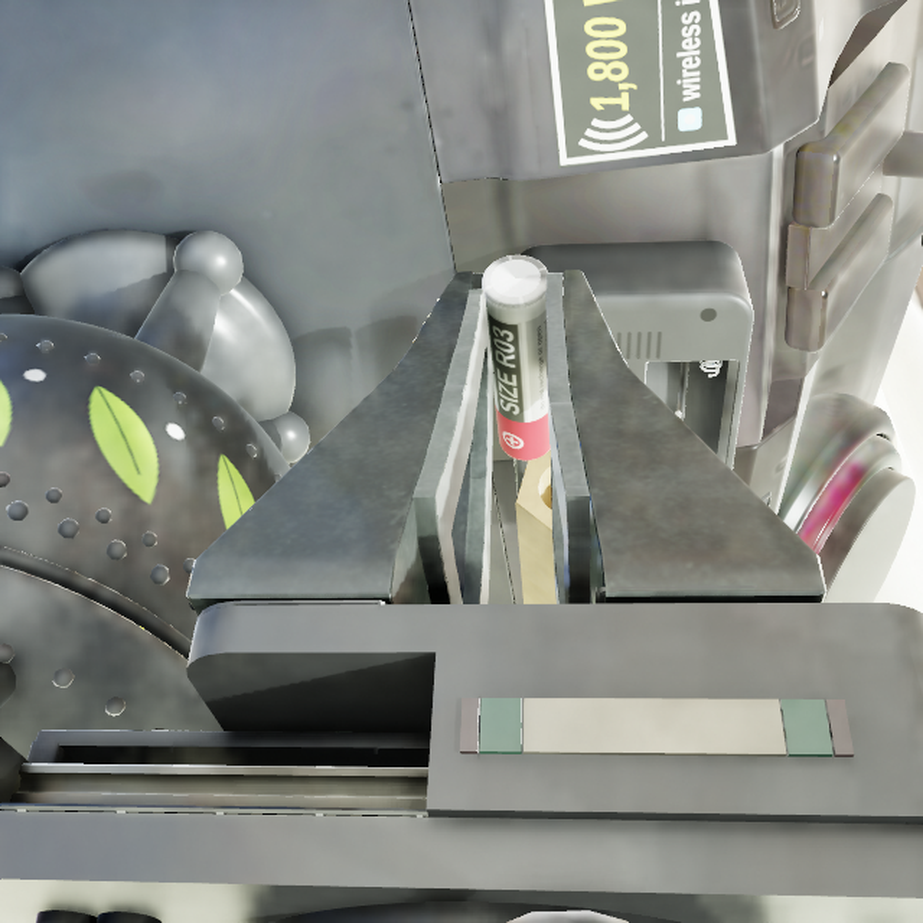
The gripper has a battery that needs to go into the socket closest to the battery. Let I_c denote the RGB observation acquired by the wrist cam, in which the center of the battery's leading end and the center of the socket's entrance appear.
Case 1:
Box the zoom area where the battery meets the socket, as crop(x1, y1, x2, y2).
crop(340, 250, 680, 590)
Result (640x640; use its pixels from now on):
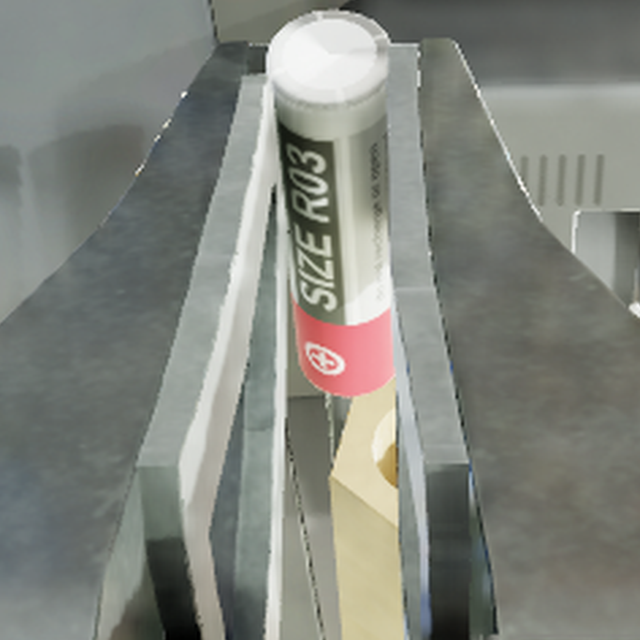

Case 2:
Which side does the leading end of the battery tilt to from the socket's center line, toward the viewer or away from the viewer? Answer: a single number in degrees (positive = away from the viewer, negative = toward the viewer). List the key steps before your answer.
If it were straight, the battery would be seen about 36° from end-on
It's seen about 34° from end-on
Its rear end leans 36 - 34 = 2° toward the viewer, so its leading end points away from the viewer
So: 2

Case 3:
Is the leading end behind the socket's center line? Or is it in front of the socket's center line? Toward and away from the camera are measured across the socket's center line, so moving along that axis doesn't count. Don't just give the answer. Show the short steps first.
Leading end at (351, 362), socket at (438, 446)
Gap along the axis ≈ 16.3 mm
Pushed straight in, it lands at (356, 454)
Its miss has a component of 5.2 px toward the viewer
Scale that way ≈ 7.91 px/mm
Offset = 5.2 / 7.91 = 0.7 mm
So: In front
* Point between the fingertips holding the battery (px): (334, 90)
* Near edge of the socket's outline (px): (440, 501)
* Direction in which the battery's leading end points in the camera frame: [0.09, 0.54, 0.84]
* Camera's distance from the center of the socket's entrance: 21.3 cm
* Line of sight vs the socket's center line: 34°
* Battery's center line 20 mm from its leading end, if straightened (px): (343, 232)
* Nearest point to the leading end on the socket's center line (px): (438, 354)
